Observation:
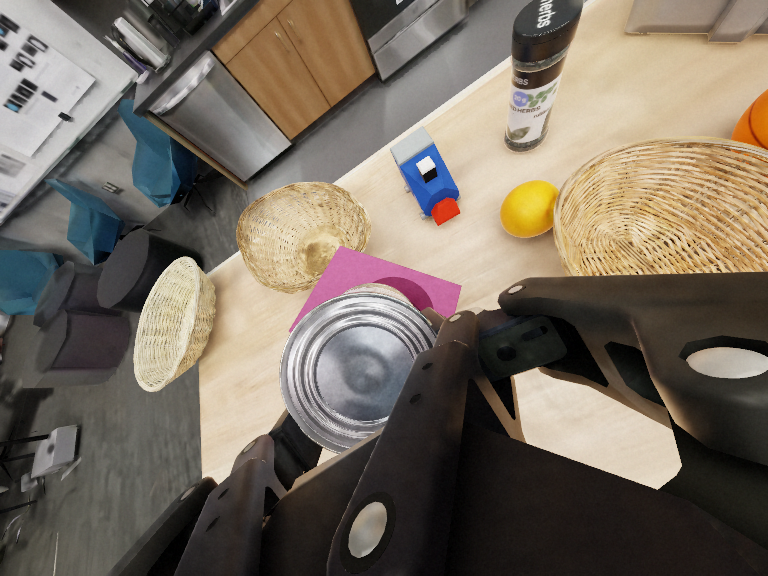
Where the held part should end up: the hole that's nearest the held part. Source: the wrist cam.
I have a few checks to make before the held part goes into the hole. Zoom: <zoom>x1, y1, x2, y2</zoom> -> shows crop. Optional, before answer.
<zoom>170, 130, 510, 470</zoom>
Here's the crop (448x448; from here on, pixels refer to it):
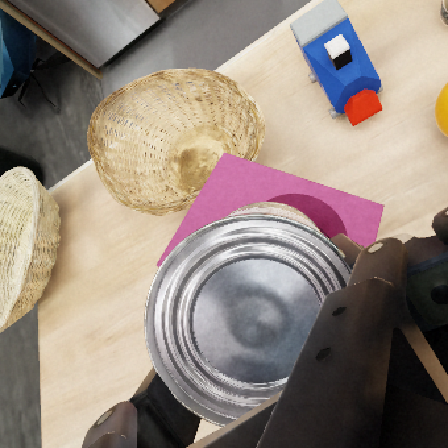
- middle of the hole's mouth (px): [296, 237]
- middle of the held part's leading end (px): [267, 262]
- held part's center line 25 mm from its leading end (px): [264, 276]
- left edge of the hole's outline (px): [244, 232]
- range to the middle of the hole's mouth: 20.7 cm
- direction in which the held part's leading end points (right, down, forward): [-0.01, -0.07, 1.00]
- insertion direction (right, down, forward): [-0.03, 0.48, 0.88]
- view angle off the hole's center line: 23.5°
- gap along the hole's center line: 2.9 cm
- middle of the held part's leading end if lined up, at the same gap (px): [299, 218]
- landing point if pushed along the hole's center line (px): [267, 277]
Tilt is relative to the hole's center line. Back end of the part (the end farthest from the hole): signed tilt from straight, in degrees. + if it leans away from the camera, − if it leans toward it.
-32.9°
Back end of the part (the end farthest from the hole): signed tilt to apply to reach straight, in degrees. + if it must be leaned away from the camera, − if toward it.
32.9°
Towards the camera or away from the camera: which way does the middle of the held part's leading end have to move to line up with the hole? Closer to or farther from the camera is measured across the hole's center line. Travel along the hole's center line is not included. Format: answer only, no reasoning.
away
